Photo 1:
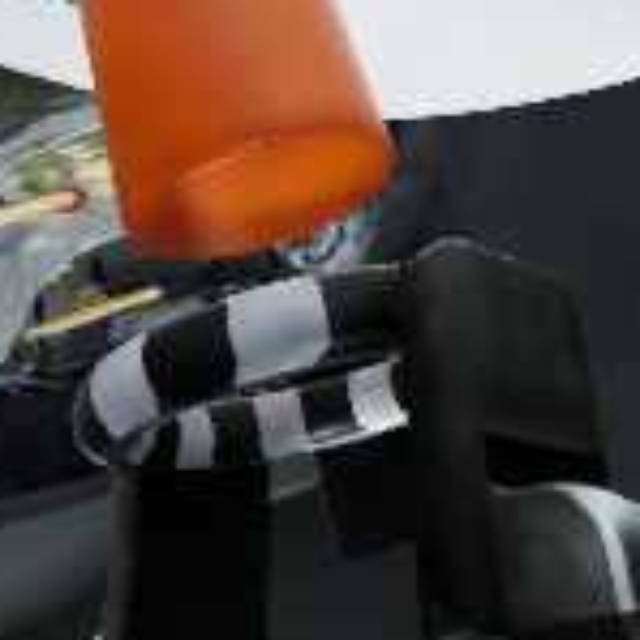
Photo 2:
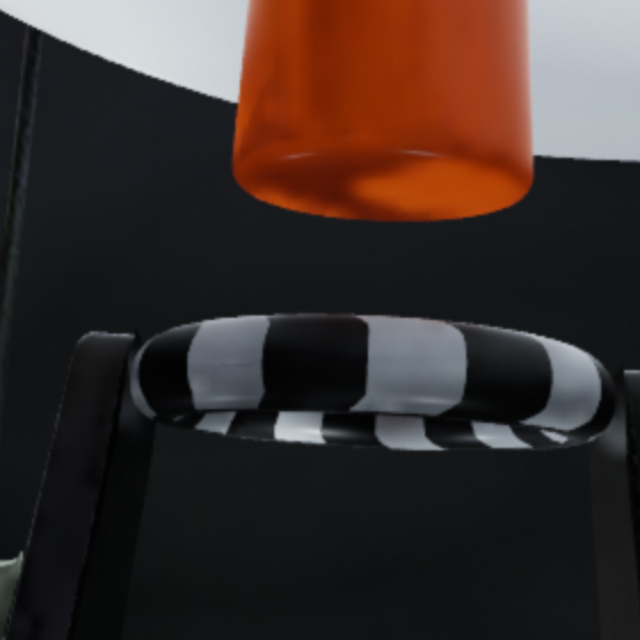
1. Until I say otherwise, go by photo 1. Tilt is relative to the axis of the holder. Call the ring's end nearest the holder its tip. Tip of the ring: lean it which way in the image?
Left
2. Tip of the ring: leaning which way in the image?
Right
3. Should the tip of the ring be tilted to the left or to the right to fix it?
The tip should be tilted to the left.
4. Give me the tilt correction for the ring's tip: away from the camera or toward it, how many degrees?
Toward the camera, 2.1°
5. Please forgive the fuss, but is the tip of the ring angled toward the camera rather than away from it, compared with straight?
No
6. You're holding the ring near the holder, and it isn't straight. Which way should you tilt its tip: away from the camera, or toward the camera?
toward
